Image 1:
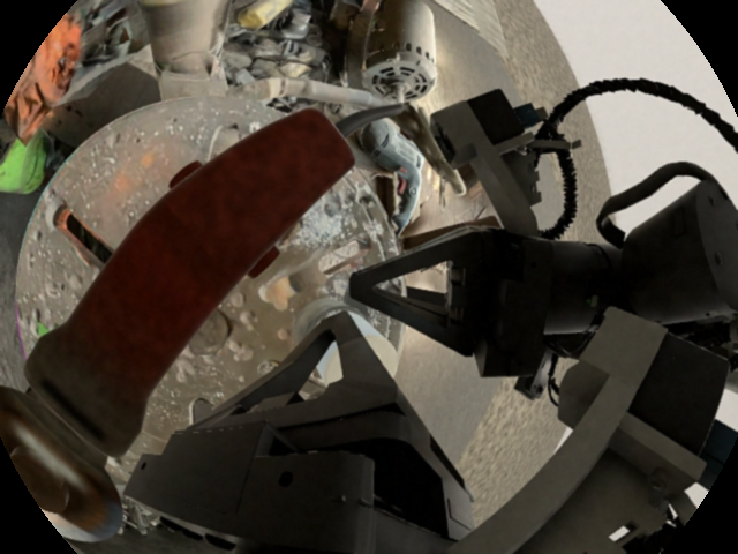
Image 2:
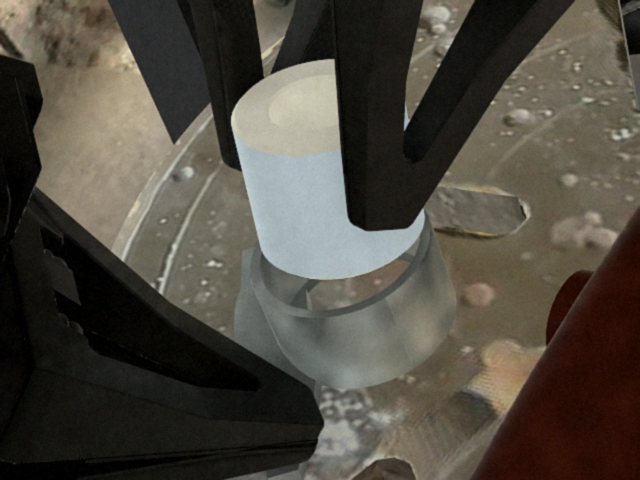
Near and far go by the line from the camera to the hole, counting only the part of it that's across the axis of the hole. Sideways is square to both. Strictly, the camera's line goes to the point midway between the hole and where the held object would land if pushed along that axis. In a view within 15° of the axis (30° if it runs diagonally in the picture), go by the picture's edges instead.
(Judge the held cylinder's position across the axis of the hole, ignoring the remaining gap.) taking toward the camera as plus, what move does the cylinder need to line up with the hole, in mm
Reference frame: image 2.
-1 mm

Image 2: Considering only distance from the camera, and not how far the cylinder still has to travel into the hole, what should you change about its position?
Move it farther from the camera

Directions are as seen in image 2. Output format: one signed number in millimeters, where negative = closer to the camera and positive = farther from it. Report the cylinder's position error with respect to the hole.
-1

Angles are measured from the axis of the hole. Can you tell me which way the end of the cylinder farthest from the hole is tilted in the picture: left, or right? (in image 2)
Right

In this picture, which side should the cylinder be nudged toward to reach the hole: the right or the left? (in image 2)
It should be nudged toward the left.

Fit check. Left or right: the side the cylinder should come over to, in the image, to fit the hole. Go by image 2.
Left

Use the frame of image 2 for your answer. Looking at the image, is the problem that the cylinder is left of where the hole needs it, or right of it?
It's right of it.

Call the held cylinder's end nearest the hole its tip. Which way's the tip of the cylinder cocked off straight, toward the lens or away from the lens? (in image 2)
Toward

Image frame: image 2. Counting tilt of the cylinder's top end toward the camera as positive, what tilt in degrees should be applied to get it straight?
6°
